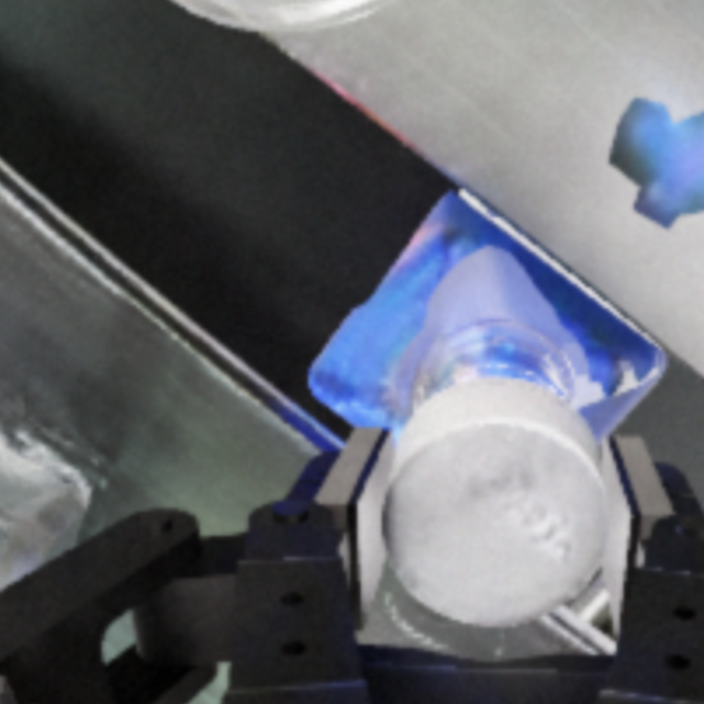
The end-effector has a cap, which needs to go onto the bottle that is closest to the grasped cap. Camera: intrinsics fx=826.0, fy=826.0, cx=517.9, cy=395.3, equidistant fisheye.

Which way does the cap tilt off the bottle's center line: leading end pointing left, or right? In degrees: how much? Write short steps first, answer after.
Leading end at (496, 477)
20 mm back along its center line: (496, 522)
If it were straight, that would be at (496, 521)
The difference has a component of 0.2 px left
At about 5.83 px/mm, that's 0.2 / 5.83 = 0.0 mm
Its tail end leans asin(0.0 / 20) = 0° that way
Answer: 0°
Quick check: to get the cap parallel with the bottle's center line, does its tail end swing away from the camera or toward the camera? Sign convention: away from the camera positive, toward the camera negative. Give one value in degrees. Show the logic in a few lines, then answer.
If it were straight, the cap would be seen about 22° from end-on
It's seen about 23° from end-on
Its tail end leans 23 - 22 = 1° away from the camera, so its leading end points toward the camera
Answer: -1
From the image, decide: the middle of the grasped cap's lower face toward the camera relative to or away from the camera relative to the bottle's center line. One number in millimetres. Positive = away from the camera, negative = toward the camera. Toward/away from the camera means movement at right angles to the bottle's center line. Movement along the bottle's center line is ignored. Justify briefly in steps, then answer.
Leading end at (496, 477), bottle at (497, 438)
Gap along the axis ≈ 13.3 mm
Pushed straight on, it lands at (496, 453)
Its miss has a component of 14.1 px away from the camera
Scale that way ≈ 4.51 px/mm
Offset = 14.1 / 4.51 = 3.1 mm
Answer: 3.1
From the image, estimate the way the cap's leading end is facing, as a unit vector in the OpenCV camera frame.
[-0.02, -0.30, 0.95]
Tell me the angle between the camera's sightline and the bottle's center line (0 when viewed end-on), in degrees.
20
